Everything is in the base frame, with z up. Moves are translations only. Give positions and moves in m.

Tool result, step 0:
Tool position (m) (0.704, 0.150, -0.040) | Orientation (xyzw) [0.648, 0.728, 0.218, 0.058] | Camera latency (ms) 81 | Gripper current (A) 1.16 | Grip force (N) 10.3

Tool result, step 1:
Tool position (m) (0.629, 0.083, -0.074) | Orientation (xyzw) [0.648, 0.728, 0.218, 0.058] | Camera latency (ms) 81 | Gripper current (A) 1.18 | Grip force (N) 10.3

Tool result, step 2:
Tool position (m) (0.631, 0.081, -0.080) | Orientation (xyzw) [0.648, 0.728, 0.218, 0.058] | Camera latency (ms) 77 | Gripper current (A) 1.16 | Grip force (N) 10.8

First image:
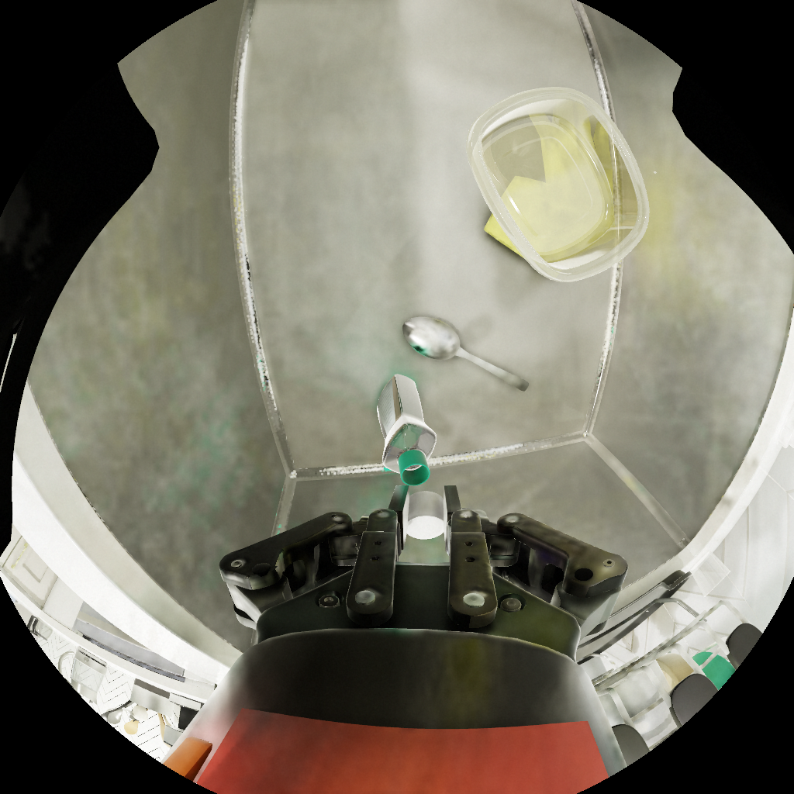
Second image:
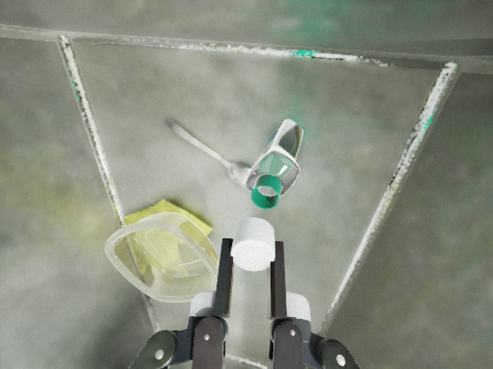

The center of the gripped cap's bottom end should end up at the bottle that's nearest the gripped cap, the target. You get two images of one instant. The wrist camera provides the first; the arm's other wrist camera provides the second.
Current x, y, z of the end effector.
(0.631, 0.081, -0.080)
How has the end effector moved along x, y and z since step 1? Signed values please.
(0.002, -0.002, -0.006)
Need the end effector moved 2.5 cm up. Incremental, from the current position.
(0.000, 0.000, 0.025)
